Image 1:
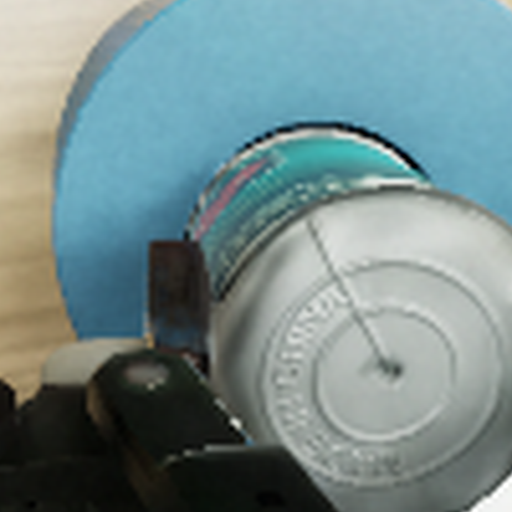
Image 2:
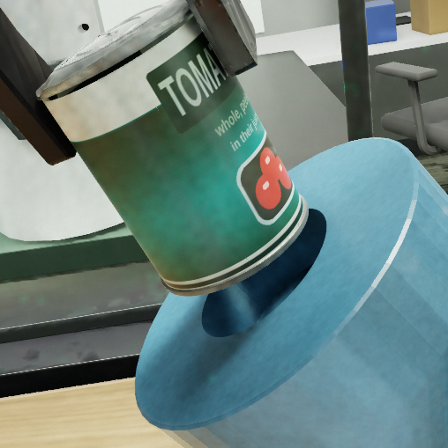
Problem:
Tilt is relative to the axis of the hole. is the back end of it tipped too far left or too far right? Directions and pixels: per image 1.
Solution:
right
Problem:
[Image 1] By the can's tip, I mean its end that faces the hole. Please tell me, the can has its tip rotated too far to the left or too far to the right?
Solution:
Too far to the left.
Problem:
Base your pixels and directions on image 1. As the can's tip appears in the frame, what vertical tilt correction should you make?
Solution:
Tip tilted up
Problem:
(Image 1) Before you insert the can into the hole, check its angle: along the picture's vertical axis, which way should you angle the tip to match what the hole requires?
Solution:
Up
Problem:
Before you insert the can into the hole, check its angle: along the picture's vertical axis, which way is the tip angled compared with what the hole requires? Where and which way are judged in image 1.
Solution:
Down
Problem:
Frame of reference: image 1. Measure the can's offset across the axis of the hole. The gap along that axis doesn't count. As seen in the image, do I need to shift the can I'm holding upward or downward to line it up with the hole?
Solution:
downward
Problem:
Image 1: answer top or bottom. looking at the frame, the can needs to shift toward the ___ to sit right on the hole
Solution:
bottom
